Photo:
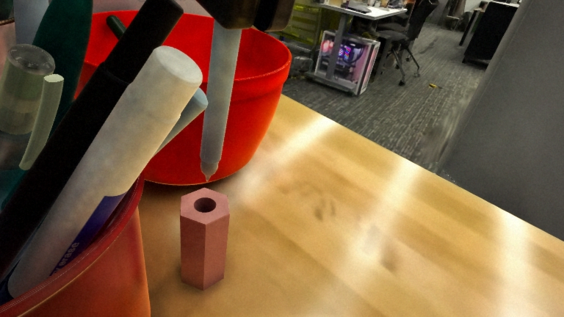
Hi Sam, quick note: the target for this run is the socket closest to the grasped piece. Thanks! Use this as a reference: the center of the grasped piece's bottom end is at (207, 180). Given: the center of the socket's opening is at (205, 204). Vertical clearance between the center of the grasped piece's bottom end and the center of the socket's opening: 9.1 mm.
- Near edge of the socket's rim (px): (204, 212)
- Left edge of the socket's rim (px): (193, 204)
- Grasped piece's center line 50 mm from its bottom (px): (221, 74)
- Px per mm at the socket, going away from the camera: 1.6
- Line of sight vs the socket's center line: 47 deg
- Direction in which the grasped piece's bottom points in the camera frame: [-0.24, 0.73, 0.64]
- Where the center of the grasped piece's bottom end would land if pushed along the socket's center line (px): (206, 197)
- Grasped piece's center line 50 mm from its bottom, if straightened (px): (211, 64)
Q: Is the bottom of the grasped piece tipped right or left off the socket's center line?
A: Left
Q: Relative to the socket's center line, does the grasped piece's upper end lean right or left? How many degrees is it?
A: Right, 4 deg
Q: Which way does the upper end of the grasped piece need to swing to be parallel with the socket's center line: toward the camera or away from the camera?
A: Away
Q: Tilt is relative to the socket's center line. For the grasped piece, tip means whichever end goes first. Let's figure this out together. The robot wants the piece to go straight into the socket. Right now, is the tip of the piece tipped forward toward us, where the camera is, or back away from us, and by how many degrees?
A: Back away from us, 8 degrees.
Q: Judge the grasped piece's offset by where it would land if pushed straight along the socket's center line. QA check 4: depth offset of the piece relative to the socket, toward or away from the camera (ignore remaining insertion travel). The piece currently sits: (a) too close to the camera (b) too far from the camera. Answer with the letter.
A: b
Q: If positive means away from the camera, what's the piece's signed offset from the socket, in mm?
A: +4.8 mm
